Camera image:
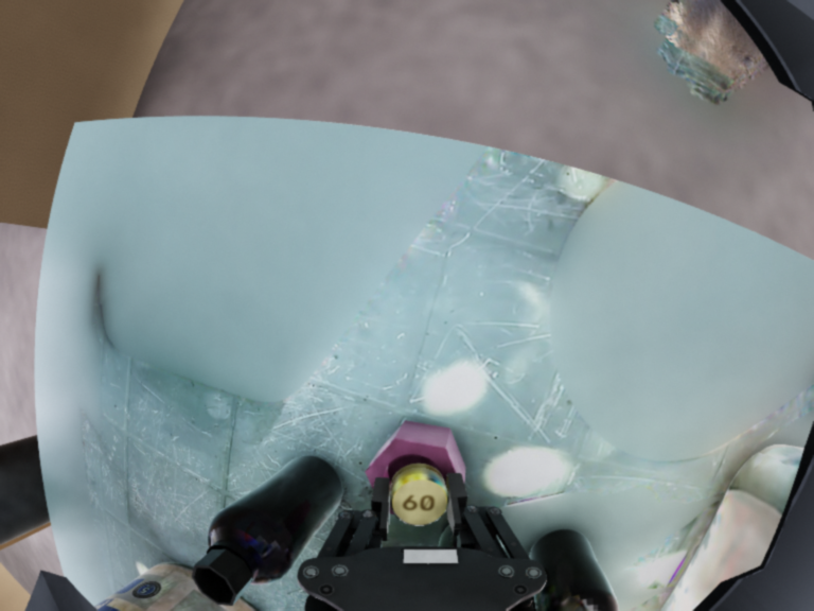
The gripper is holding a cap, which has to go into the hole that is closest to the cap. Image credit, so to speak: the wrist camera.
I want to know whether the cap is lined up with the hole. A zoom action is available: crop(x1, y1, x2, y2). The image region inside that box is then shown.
crop(350, 430, 490, 570)
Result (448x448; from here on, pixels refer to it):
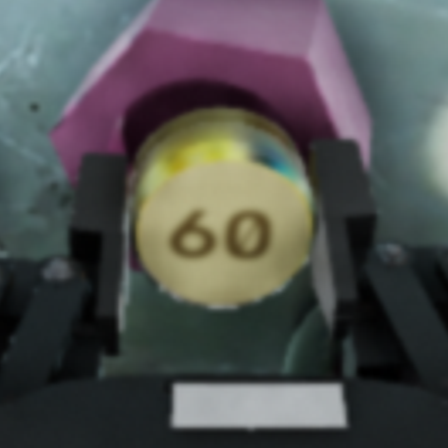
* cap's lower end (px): (218, 184)
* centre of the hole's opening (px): (204, 168)
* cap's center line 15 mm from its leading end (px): (221, 227)
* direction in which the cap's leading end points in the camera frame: [-0.01, -0.01, 1.00]
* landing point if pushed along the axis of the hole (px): (223, 169)
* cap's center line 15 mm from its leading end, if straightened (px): (203, 227)

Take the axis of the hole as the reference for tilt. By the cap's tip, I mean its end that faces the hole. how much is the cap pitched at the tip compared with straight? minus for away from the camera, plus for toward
-3°

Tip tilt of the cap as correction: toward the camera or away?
As correction, the tip should be tilted 3° toward the camera.

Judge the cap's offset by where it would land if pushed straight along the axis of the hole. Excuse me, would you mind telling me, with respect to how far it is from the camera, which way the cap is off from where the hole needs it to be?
Too near the camera

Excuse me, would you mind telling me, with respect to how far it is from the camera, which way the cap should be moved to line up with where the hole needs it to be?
Farther from the camera

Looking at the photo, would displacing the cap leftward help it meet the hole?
Yes

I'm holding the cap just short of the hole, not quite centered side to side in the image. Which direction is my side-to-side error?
Rightward.

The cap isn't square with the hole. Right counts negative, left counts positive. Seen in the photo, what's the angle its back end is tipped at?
-10°

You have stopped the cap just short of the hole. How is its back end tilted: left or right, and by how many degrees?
Right, 10°
